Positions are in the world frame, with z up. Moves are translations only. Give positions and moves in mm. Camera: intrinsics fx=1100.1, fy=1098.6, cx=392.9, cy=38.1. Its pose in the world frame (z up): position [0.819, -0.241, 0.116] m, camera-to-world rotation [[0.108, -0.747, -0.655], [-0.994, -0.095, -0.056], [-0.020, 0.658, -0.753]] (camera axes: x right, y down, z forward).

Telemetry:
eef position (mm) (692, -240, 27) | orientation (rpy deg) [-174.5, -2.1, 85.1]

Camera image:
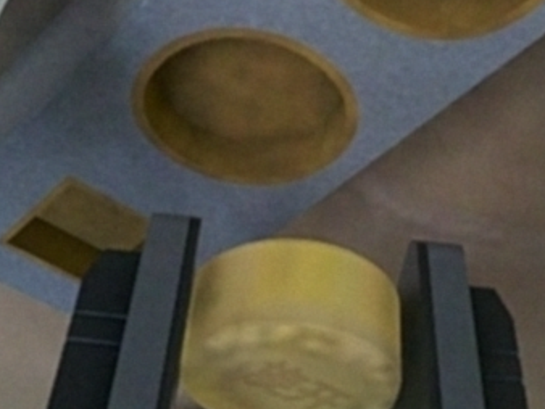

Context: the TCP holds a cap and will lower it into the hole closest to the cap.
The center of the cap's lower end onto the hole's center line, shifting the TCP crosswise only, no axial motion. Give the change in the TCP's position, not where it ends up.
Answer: (0, 11, 0)
